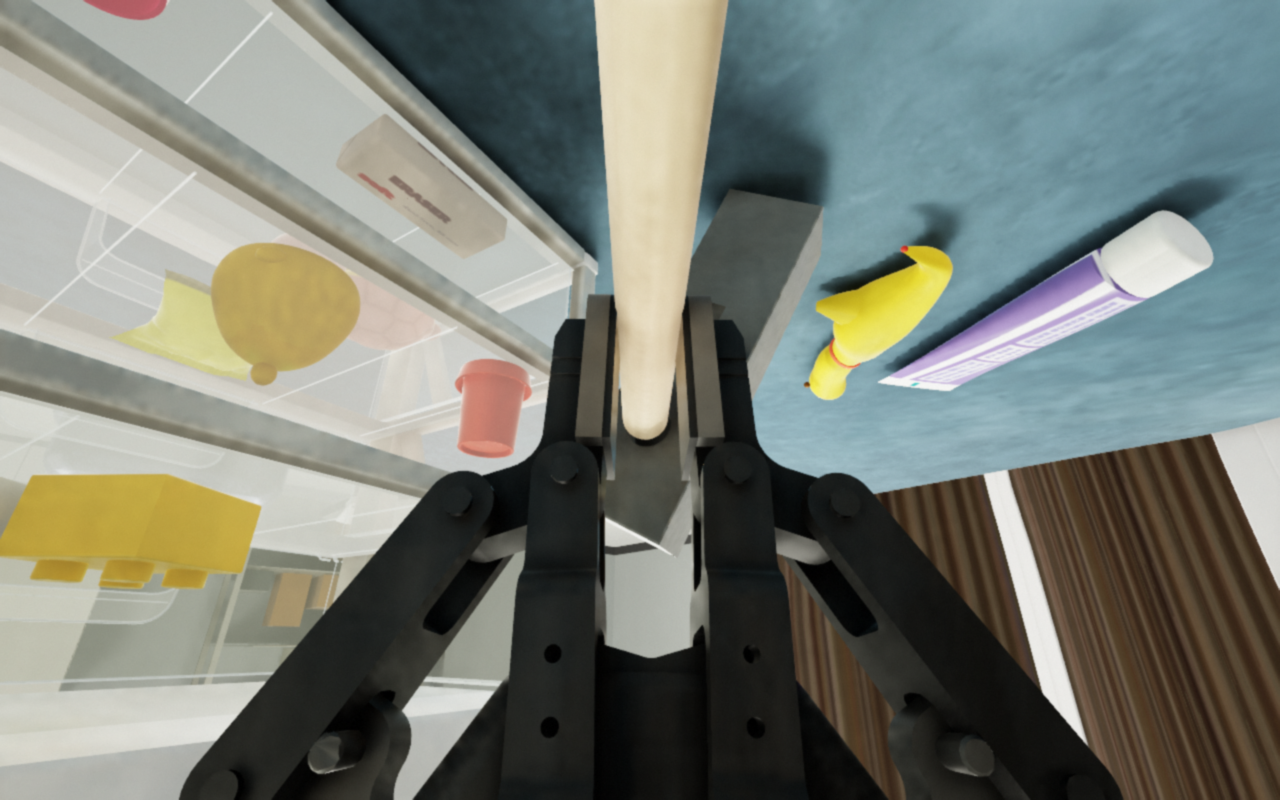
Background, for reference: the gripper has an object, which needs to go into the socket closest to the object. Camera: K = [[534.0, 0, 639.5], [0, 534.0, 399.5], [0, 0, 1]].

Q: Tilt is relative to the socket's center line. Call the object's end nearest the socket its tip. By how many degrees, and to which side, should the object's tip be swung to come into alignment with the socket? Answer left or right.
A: 15 degrees, right
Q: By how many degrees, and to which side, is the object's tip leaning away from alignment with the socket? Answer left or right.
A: 15 degrees, left
